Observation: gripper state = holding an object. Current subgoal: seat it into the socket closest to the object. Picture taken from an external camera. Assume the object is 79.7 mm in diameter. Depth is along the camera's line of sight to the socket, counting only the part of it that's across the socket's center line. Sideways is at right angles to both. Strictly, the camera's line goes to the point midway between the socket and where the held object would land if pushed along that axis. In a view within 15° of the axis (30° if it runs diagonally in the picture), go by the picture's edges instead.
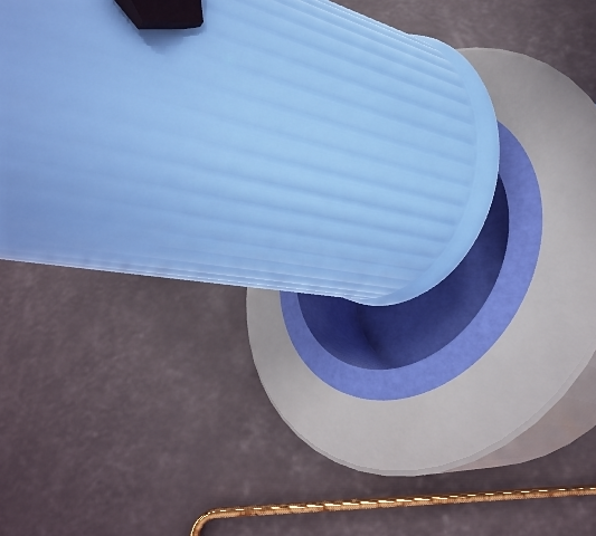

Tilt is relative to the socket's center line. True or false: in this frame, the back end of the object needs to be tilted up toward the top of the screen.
True

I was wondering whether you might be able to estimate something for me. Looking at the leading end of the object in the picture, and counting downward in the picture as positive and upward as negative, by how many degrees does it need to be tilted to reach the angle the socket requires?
+15°

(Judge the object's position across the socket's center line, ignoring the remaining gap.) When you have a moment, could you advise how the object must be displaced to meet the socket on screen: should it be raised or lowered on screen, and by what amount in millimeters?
Lowered, 16.6 mm
